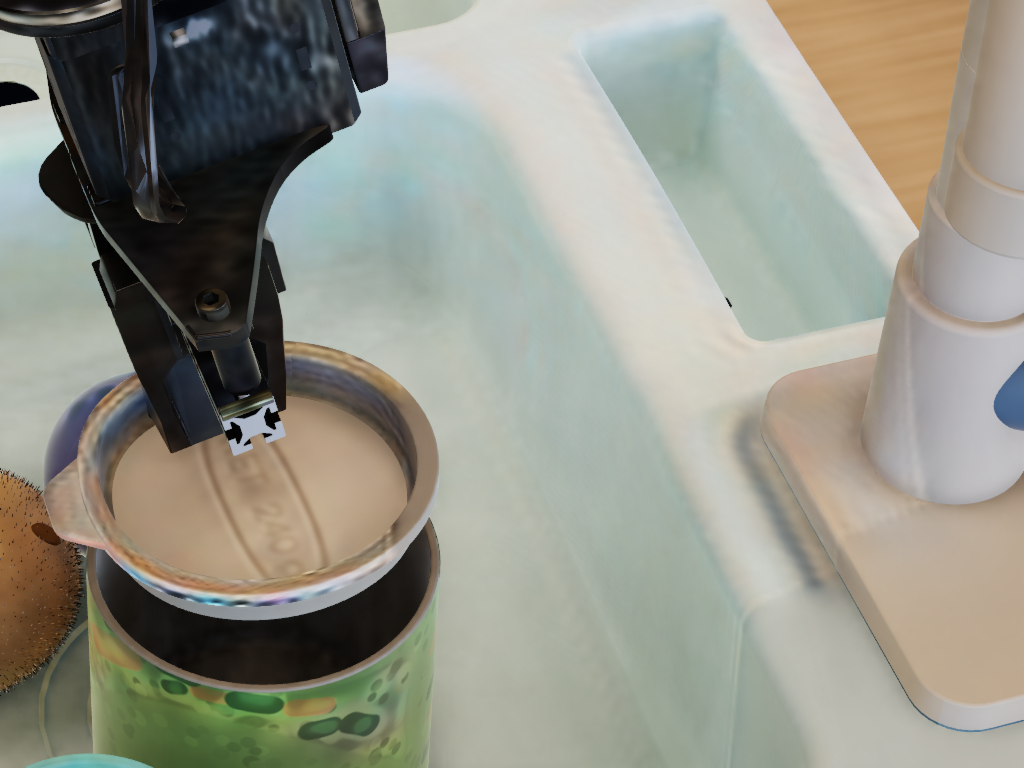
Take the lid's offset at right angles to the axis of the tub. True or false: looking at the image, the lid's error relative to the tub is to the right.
False
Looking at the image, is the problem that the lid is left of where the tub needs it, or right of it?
It's left of it.
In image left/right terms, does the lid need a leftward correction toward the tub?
No
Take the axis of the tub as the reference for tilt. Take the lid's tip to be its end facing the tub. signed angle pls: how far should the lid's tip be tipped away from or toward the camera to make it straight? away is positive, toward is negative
+3°
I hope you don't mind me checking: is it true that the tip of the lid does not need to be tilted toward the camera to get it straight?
Yes
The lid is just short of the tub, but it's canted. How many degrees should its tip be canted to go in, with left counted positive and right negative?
+4°
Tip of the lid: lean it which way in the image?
Left
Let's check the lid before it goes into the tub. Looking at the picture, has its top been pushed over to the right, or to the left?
Left
